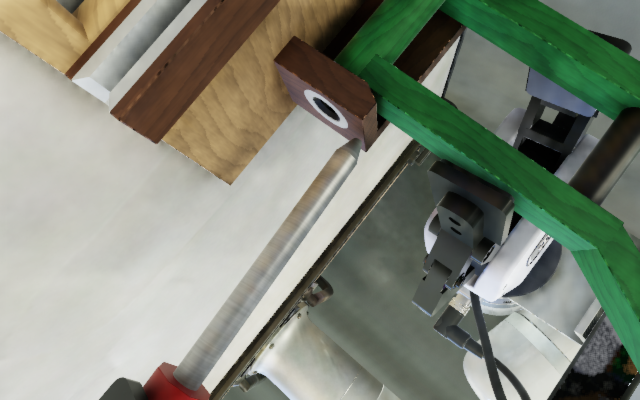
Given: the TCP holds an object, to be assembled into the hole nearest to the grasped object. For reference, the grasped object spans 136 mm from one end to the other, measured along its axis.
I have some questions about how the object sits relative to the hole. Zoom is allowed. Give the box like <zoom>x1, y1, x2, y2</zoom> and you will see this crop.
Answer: <zoom>300, 90, 470, 260</zoom>
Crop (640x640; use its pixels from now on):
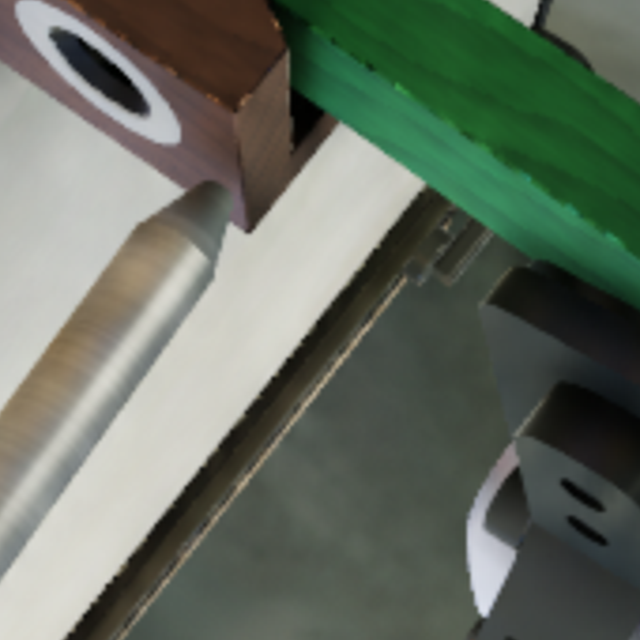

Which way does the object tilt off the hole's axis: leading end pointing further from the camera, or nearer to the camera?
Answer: further

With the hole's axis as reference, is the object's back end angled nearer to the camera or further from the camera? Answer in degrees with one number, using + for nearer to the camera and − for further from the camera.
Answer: 11

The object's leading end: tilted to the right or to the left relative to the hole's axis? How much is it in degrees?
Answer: left, 3°

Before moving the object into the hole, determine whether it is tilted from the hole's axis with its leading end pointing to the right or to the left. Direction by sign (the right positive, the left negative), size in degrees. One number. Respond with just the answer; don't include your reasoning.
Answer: -3

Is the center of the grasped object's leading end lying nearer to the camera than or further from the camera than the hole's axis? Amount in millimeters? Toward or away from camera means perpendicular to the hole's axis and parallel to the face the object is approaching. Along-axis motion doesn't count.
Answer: nearer, 6.1 mm

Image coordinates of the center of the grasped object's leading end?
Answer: [219, 191]

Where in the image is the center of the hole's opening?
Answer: [99, 72]

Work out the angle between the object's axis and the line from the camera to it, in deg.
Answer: 66°

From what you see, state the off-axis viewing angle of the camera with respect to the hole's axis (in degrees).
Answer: 75°

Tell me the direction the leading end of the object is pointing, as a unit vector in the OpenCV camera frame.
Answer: [0.56, -0.79, 0.24]

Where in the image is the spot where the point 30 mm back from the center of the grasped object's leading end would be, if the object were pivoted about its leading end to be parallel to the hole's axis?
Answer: [21, 432]

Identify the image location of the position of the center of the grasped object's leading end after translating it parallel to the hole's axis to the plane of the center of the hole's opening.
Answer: [237, 168]

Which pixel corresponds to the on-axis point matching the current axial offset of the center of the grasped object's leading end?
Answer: [81, 94]

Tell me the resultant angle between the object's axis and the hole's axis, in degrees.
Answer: 11°
